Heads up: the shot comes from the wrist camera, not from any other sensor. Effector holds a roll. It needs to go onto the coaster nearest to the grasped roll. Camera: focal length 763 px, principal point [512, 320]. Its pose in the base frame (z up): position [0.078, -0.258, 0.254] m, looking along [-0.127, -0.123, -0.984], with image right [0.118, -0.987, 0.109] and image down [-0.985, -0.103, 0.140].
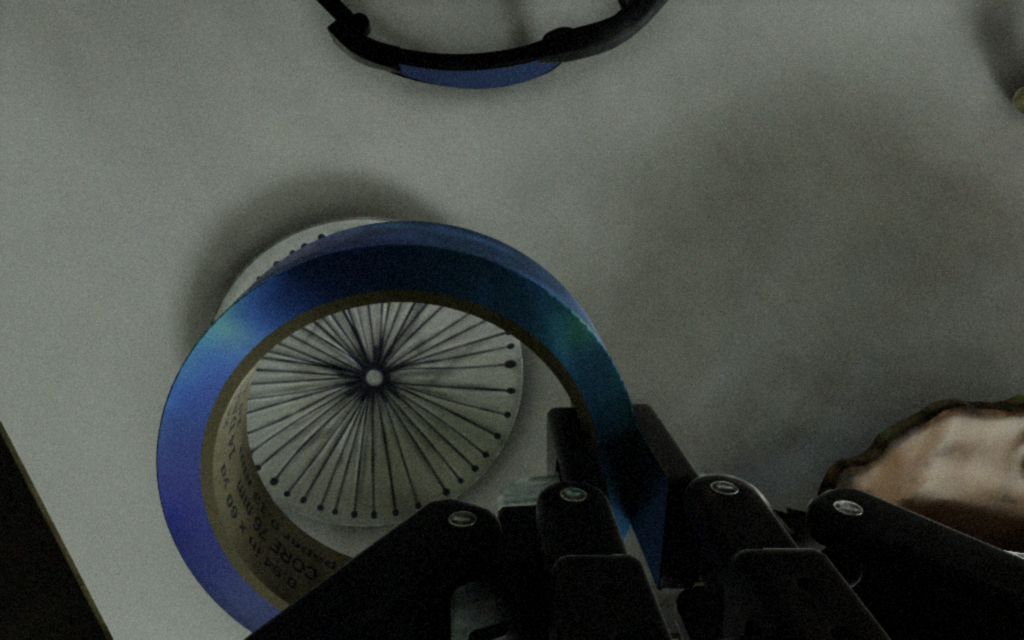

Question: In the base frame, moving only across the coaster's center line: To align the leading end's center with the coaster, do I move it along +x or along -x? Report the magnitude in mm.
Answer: -x, 5 mm

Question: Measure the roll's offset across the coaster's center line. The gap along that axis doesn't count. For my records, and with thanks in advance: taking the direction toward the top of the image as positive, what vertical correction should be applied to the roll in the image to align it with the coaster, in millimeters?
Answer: -3 mm

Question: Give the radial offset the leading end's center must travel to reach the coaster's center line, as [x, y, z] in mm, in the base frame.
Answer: [-5.2, 15.4, 0.0]

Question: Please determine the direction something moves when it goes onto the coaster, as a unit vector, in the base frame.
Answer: [0.00, 0.00, -1.00]

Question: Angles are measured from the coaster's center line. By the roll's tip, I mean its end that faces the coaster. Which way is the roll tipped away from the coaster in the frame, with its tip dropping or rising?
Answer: rising

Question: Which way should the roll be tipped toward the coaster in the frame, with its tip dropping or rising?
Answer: dropping

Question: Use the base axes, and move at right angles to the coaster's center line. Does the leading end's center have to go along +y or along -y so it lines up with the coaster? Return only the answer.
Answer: +y

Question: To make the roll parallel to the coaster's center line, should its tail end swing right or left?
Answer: right

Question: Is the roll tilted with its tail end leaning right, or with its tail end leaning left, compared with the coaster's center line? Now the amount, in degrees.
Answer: left, 2.5 deg
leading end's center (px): [411, 428]
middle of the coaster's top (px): [366, 376]
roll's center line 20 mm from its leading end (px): [405, 470]
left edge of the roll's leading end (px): [196, 430]
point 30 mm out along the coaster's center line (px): [358, 399]
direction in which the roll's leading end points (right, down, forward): [-0.06, -0.30, 0.95]
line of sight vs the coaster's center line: 13.0 deg
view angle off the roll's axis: 25.7 deg
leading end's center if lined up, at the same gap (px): [341, 444]
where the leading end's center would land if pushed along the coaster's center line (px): [416, 365]
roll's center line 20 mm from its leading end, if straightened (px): [409, 455]
